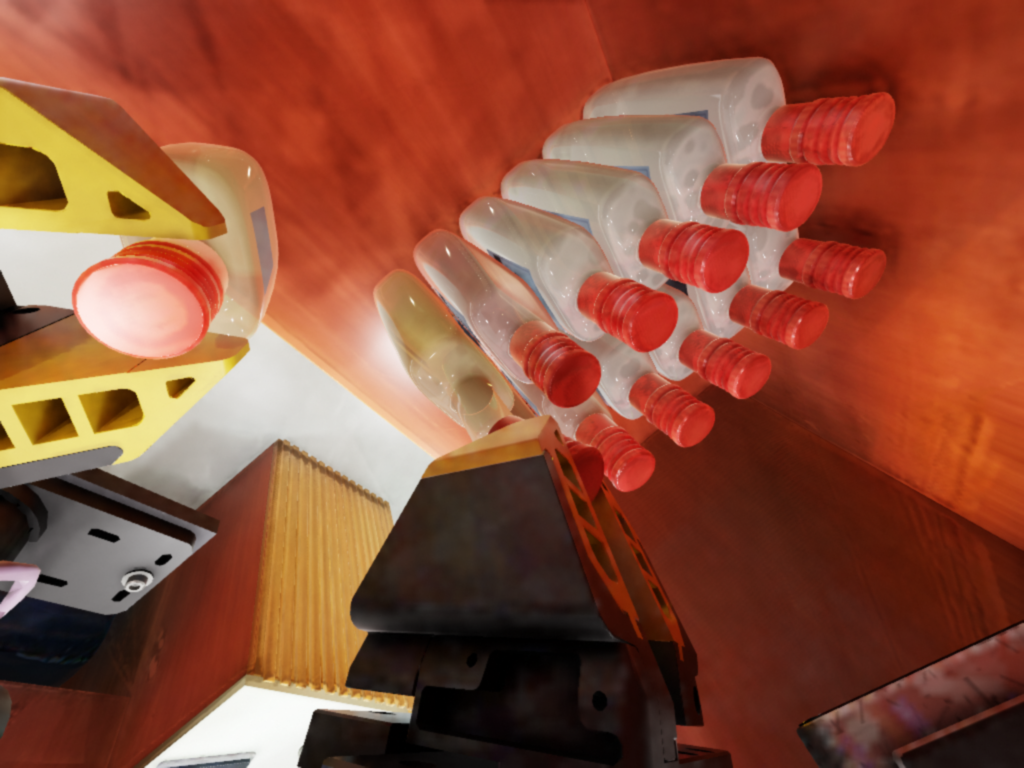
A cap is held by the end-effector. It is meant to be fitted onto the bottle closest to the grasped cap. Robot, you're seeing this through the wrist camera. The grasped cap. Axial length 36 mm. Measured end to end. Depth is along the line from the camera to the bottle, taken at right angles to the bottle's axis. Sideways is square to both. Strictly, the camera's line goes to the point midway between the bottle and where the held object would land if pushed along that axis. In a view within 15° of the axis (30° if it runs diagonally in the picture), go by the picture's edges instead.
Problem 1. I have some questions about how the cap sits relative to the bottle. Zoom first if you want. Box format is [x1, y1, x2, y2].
[440, 370, 650, 580]
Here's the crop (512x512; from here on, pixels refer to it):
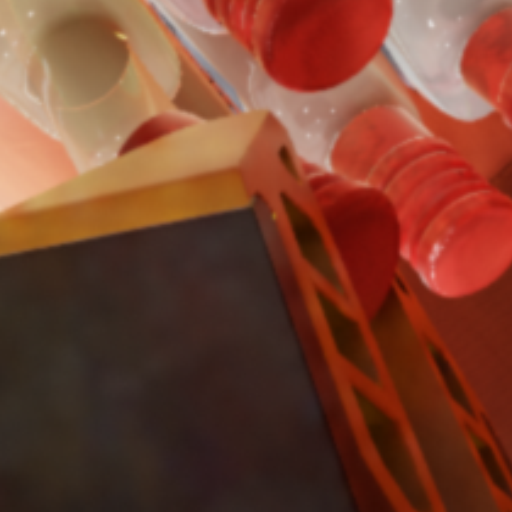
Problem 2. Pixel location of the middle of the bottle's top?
(141,161)
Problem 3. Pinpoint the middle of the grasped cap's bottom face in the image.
(158,175)
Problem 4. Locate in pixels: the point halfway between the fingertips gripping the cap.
(270,163)
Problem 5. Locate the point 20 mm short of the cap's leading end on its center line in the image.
(254,225)
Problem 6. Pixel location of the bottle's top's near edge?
(116,122)
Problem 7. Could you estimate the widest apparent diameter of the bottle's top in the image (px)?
121
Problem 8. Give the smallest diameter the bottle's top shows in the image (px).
90
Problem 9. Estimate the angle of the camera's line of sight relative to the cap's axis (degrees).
47.0
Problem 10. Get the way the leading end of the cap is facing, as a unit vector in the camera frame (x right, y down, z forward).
[-0.66, -0.24, 0.71]
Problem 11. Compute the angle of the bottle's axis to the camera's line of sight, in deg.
41.7
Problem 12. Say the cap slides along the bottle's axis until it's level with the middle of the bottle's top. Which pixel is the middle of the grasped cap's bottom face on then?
(149,160)
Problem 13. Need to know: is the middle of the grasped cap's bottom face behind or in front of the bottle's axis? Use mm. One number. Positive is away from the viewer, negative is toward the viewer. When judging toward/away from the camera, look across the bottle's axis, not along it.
+1
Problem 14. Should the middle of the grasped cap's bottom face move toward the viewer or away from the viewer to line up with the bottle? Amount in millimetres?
1 mm toward
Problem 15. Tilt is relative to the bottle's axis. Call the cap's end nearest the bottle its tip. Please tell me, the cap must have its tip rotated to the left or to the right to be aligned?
To the right.
